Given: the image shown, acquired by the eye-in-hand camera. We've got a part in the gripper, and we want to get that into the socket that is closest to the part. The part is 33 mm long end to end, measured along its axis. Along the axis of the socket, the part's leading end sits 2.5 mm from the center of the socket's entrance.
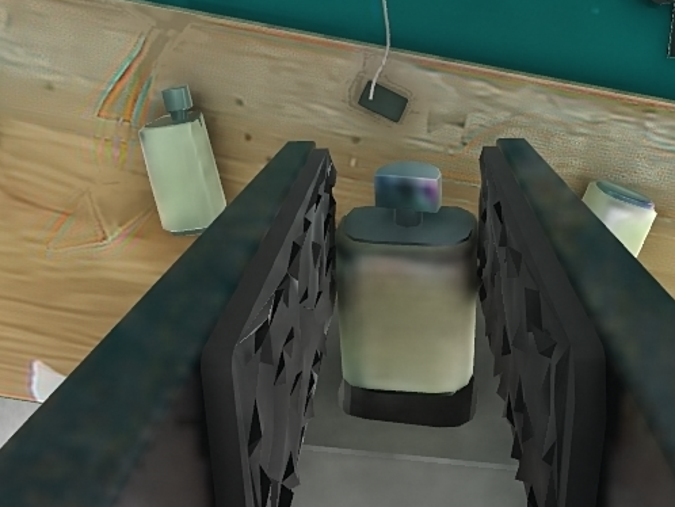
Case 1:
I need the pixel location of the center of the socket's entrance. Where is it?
(408, 394)
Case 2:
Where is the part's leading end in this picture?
(408, 372)
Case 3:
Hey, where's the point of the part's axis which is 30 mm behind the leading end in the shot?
(407, 197)
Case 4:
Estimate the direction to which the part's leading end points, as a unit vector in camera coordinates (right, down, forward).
[0.01, 0.92, 0.40]
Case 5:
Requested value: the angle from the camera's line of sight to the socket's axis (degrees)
54.1°
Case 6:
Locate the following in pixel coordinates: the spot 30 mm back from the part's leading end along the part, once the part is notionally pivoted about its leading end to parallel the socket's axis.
(421, 189)
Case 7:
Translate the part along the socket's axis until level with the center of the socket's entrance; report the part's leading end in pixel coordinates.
(407, 385)
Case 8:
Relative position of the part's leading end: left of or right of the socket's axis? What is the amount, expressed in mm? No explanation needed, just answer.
Left, 0.3 mm
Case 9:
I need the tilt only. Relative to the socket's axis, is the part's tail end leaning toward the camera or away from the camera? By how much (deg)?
Toward, 5.9°
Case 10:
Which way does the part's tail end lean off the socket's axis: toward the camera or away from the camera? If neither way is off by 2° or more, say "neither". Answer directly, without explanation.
Toward
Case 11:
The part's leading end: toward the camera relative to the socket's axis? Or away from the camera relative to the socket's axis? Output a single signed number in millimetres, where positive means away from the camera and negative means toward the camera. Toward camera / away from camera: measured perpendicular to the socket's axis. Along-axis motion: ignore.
2.0
